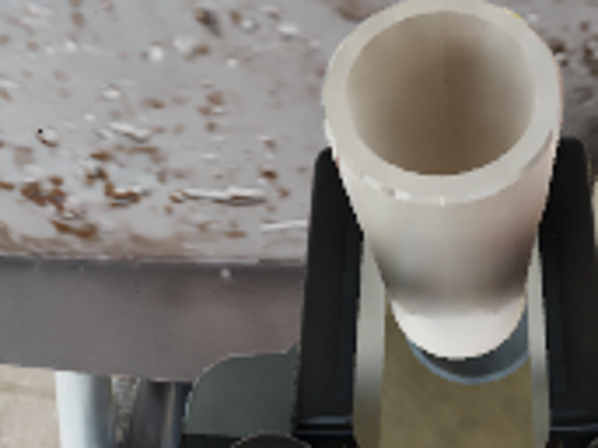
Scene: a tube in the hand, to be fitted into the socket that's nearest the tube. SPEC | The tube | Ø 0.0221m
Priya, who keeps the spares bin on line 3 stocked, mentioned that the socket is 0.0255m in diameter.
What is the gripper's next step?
Tilt the tube's rear end 6 degrees down in the image, pivoting on its leading end. Shift the tube 2 mm right. Then guide it straight in.
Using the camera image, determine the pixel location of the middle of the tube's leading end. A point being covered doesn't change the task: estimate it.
(458, 293)
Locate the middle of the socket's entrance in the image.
(473, 312)
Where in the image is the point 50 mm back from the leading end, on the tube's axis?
(447, 158)
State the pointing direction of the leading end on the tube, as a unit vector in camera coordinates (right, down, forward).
[0.08, 0.47, 0.88]
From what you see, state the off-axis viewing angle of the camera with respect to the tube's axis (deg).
17 degrees
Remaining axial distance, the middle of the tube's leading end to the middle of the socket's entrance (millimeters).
Unclear from nearly end-on: roughly 9 to 25 mm. A look from the side would settle it.
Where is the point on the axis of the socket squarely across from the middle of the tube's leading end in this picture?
(472, 289)
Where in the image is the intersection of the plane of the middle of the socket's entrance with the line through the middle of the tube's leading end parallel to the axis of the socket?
(461, 315)
